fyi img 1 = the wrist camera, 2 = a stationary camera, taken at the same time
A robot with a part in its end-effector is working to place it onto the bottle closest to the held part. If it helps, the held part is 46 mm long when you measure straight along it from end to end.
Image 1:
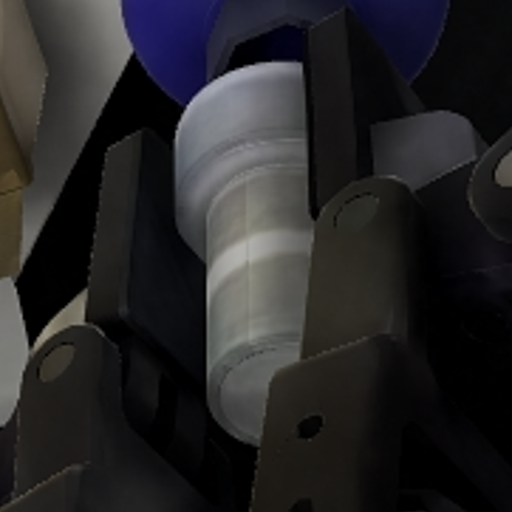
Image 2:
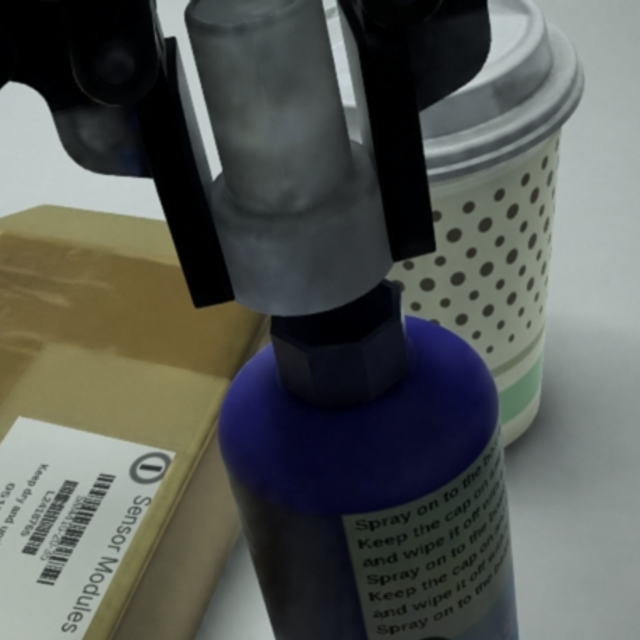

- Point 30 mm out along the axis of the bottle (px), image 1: (298, 223)
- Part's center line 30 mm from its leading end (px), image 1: (288, 302)
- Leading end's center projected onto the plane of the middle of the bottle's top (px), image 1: (278, 97)
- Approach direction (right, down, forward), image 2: [0.23, 0.74, 0.63]
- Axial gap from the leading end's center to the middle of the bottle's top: 11 mm
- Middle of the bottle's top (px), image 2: (334, 309)
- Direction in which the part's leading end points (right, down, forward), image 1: [0.01, -0.61, 0.79]
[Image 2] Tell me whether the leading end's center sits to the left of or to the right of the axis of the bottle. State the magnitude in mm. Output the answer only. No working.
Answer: Left, 3 mm
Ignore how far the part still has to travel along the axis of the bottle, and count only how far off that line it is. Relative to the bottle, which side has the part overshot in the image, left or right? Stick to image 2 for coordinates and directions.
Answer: Left
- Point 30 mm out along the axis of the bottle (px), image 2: (304, 153)
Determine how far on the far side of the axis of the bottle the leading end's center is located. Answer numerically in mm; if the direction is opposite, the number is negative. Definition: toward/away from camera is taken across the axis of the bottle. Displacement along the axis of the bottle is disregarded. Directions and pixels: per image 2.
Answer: -1
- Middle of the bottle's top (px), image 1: (289, 85)
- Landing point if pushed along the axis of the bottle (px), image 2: (320, 315)
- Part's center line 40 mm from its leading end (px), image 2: (257, 32)
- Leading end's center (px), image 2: (309, 261)
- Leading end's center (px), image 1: (280, 145)
